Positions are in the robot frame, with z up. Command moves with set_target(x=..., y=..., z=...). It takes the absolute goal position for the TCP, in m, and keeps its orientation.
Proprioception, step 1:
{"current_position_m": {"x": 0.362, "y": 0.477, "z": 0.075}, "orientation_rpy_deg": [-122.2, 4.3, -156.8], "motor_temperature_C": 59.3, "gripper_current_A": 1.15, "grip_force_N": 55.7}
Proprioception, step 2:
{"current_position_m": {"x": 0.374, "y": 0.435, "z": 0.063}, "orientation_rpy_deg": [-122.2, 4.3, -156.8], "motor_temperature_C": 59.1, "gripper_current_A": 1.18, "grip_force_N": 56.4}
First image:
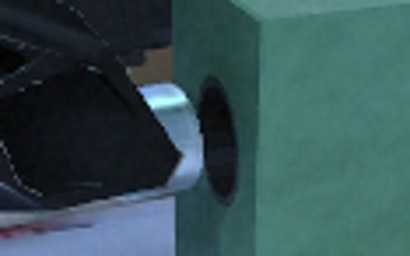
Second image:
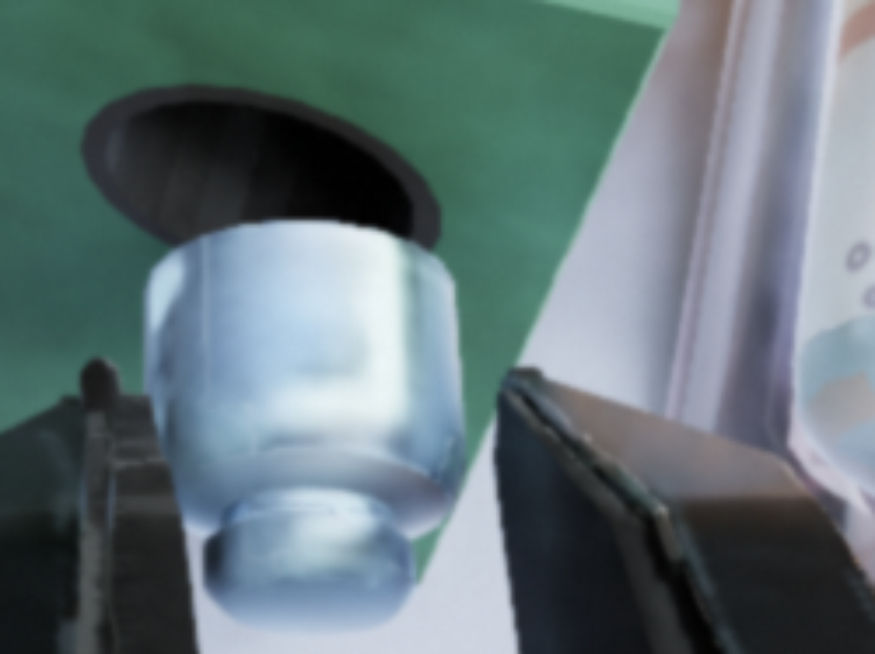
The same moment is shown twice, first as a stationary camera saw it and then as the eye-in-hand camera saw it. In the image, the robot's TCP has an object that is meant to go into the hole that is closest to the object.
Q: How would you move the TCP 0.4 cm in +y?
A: set_target(x=0.374, y=0.439, z=0.063)
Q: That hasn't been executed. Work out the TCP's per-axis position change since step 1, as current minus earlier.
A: {"x": 0.012, "y": -0.042, "z": -0.012}
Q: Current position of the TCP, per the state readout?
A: {"x": 0.374, "y": 0.435, "z": 0.063}
